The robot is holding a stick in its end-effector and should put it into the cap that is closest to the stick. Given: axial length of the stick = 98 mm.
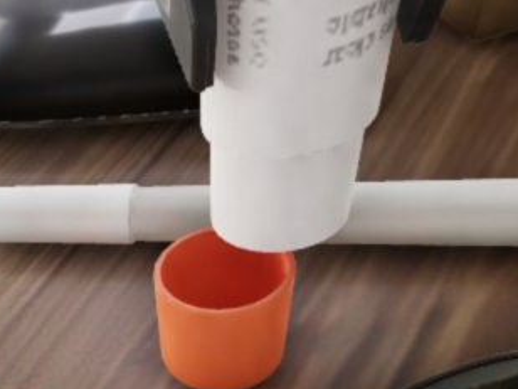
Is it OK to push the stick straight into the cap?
No. Move the stick 9.4 mm left and 4.5 mm to the near side. Then guide it straight in.
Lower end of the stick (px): (277, 211)
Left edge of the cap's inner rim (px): (159, 268)
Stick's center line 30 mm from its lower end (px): (291, 45)
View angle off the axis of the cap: 49°
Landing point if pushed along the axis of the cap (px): (273, 250)
